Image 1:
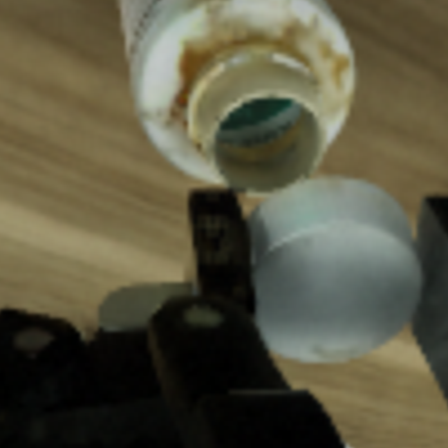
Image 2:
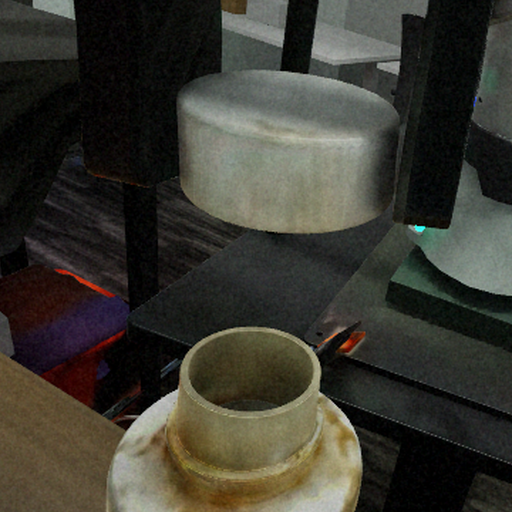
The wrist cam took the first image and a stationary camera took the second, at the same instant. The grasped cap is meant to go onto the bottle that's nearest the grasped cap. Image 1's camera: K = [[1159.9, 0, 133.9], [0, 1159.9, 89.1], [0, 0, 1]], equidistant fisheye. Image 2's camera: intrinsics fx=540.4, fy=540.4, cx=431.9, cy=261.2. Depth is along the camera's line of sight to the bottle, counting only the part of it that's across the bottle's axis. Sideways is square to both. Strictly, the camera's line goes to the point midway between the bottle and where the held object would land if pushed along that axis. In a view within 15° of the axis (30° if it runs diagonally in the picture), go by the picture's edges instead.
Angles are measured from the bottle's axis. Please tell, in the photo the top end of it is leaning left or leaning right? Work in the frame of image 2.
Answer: left

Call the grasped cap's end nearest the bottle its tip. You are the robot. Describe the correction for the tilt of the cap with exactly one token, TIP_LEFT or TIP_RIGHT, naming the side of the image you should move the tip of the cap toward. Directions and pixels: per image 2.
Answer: TIP_LEFT

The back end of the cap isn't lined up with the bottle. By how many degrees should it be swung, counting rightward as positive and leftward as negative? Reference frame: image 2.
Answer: +4°

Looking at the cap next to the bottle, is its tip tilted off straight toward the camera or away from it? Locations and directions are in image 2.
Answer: Its tip is tilted off away from the camera.

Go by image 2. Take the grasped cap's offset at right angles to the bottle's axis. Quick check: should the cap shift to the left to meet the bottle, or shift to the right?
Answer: It should shift to the left.

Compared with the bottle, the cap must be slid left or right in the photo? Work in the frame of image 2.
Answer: Left

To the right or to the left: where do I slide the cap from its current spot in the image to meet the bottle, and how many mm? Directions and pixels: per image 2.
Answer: To the left, 2.9 mm
